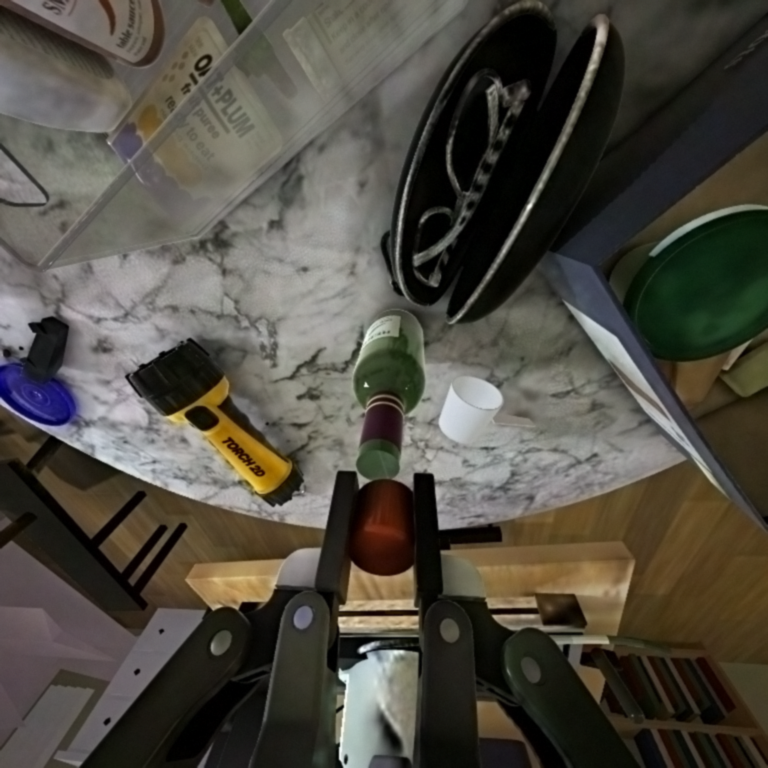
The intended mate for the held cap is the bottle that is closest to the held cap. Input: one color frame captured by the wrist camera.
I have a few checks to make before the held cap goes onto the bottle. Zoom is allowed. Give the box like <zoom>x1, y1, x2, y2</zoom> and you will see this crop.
<zoom>300, 430, 480, 610</zoom>
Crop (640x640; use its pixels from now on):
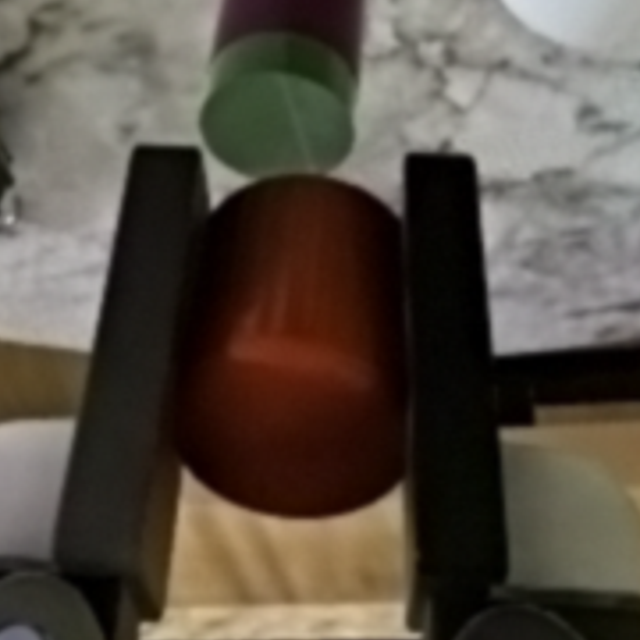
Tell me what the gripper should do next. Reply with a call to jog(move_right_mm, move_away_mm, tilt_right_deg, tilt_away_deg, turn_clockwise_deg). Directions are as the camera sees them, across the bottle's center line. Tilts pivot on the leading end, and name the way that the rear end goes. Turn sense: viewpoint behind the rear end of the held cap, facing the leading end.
jog(-5.2, 5.0, -1, 8, 0)
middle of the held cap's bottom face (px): (306, 258)
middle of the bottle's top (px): (276, 130)
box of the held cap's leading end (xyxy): [199, 171, 414, 338]
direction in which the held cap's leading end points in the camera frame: [0.06, -0.38, 0.92]
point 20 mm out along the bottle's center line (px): (259, 261)
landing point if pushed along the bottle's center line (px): (319, 108)
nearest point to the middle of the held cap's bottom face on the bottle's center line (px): (256, 281)
